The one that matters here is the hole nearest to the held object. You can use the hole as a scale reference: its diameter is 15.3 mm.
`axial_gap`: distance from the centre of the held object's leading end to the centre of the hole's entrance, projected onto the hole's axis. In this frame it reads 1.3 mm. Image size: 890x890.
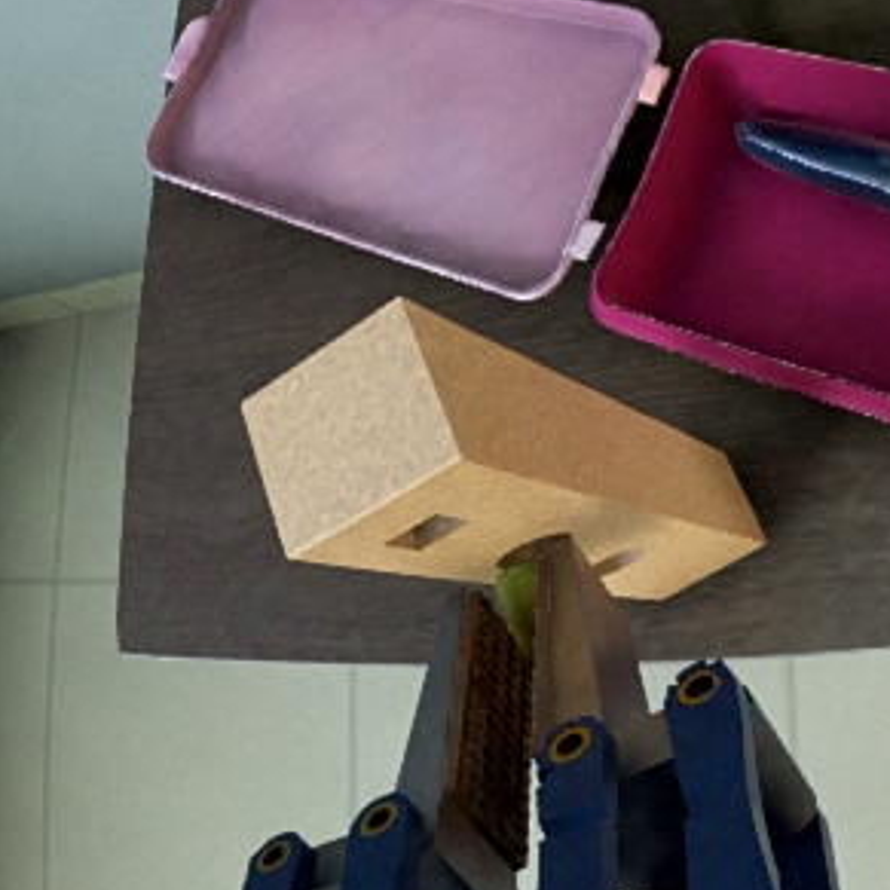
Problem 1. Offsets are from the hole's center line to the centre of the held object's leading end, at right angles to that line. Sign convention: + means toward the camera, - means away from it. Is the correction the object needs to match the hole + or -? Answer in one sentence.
The correction is +.
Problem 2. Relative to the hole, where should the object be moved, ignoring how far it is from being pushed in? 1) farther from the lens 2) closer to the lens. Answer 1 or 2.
2
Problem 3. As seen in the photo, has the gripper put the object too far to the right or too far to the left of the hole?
It has put it too far to the left.
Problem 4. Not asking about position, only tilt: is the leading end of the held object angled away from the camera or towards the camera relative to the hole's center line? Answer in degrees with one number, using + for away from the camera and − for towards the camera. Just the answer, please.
0
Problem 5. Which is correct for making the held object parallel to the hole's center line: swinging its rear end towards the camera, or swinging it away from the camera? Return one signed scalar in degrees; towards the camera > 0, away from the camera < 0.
0
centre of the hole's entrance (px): (534, 551)
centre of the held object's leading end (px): (524, 569)
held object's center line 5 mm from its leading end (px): (534, 593)
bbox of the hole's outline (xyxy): [495, 532, 573, 569]
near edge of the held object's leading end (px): (521, 560)
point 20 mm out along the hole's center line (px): (575, 650)
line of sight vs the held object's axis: 75°
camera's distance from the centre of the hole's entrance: 21.0 cm
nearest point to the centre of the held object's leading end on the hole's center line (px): (537, 558)
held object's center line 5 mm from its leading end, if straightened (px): (534, 592)
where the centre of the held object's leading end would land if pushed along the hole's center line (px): (522, 562)
